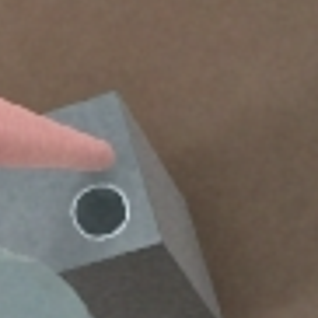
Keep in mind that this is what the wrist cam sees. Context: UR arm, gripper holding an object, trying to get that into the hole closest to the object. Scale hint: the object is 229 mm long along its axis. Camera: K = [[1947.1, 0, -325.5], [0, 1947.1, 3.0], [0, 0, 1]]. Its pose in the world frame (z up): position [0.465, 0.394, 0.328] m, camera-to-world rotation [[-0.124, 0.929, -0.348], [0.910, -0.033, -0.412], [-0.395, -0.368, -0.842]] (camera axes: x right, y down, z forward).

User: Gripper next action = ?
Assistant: Swing the object's tail end 3 degrees left and 16 degrees toward the top of the picture, pivoting on its lower end. Move the object 1.6 mm left and 7.1 mm toward the bottom of the picture. Then slide it straight in.
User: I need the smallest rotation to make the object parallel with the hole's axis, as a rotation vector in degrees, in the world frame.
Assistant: [5, -16, 0]
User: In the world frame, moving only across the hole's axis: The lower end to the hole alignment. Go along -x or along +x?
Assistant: +x
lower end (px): [102, 156]
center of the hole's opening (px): [100, 211]
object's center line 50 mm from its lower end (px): [48, 144]
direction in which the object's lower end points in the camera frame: [0.33, 0.10, 0.94]
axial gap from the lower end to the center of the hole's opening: 3.0 mm
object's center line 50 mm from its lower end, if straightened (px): [15, 31]
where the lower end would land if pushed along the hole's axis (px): [106, 162]
